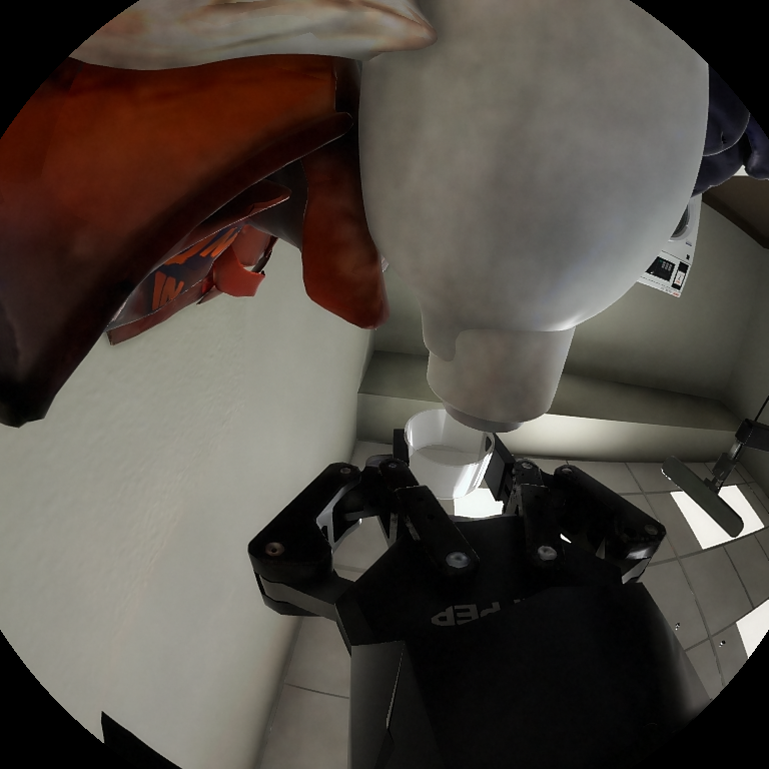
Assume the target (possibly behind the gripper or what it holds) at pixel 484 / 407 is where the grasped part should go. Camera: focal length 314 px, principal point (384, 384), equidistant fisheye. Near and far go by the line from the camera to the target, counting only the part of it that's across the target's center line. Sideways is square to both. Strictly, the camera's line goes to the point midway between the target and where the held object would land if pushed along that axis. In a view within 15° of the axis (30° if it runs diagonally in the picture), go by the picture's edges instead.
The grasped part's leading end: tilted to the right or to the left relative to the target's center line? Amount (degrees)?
Left, 1 degree

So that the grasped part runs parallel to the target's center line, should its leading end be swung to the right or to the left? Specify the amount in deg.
Right, 1 degree

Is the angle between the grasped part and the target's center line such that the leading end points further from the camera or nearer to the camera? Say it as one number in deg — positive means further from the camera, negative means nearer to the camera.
-3

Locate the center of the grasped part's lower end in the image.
(450, 434)

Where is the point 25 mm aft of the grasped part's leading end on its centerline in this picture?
(442, 469)

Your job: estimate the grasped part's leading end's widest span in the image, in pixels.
92 px

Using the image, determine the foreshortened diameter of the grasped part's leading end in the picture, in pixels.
57 px

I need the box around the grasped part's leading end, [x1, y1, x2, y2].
[404, 407, 494, 466]

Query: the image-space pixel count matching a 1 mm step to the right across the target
2.1

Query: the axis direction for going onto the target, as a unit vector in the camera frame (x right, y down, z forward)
[0.07, -0.88, -0.47]

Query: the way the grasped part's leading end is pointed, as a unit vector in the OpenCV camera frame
[0.03, -0.86, -0.51]

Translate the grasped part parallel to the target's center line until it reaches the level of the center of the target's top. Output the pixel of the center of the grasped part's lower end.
(457, 402)

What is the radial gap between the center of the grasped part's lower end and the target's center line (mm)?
13.3 mm
